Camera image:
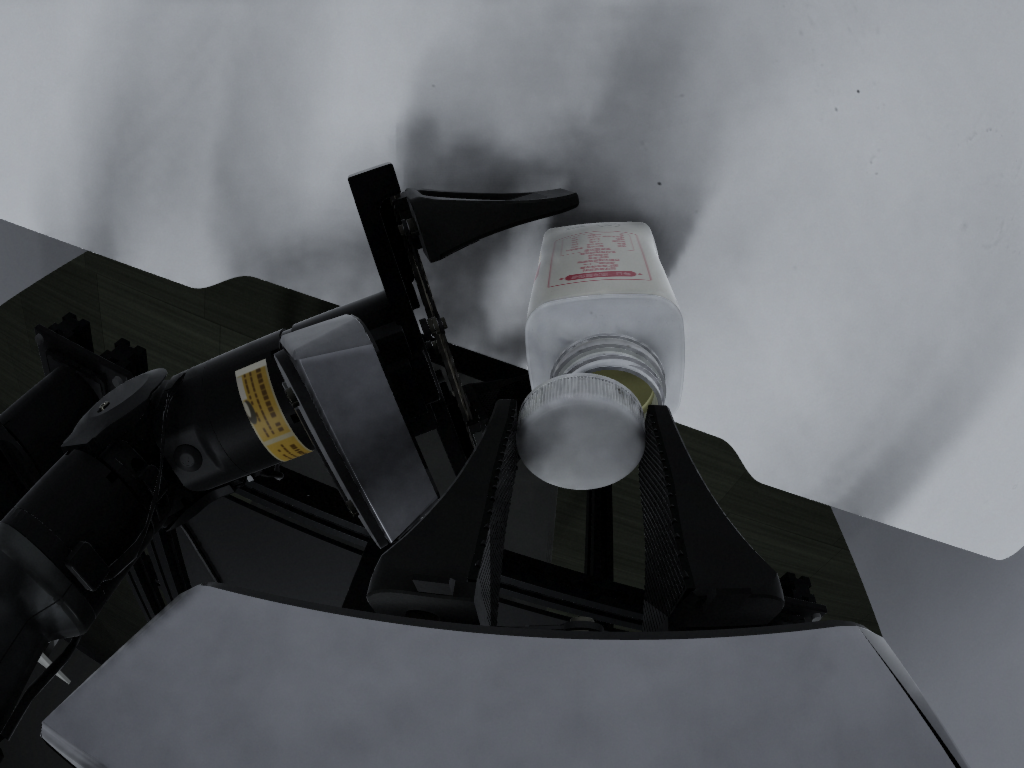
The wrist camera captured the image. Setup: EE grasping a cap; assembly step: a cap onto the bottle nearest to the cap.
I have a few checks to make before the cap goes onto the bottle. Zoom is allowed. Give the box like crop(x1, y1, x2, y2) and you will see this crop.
crop(430, 270, 730, 570)
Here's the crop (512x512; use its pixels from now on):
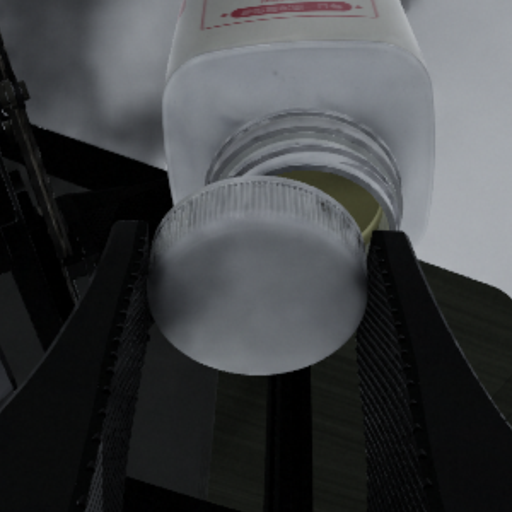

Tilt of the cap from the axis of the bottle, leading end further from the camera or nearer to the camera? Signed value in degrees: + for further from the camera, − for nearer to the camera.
-3

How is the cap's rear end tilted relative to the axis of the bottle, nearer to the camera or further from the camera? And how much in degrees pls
3° further
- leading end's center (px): (258, 262)
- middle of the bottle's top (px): (305, 244)
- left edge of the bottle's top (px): (211, 245)
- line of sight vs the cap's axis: 41°
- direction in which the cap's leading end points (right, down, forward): [0.11, -0.60, 0.79]
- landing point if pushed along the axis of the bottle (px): (258, 244)
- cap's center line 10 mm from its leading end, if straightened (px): (257, 297)
